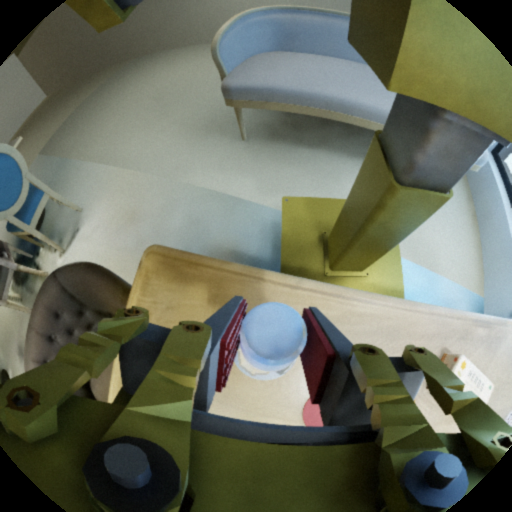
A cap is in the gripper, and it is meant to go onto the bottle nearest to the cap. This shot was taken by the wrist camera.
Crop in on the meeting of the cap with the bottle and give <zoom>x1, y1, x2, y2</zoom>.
<zoom>210, 280, 330, 400</zoom>
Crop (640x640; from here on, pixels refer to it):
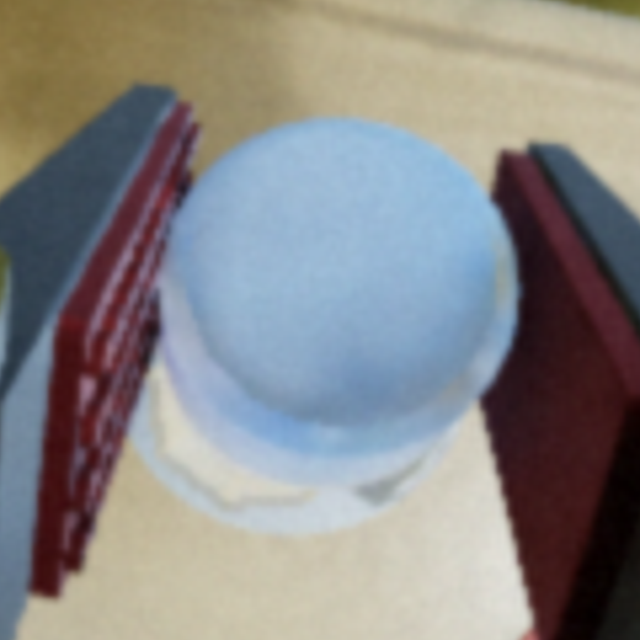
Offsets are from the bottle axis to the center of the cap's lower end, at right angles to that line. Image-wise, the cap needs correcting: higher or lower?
Lower
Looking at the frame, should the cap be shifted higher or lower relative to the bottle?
Lower
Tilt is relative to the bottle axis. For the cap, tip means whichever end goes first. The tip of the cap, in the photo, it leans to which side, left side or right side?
left
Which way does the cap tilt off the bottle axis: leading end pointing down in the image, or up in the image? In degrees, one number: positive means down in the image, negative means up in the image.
19
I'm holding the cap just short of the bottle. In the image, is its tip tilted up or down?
Down
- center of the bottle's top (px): (254, 407)
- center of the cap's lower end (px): (321, 338)
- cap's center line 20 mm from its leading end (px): (340, 283)
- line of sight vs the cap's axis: 15 degrees
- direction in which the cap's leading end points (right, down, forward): [-0.03, 0.60, 0.80]
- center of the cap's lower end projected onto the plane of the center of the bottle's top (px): (326, 326)
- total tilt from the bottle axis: 20 degrees
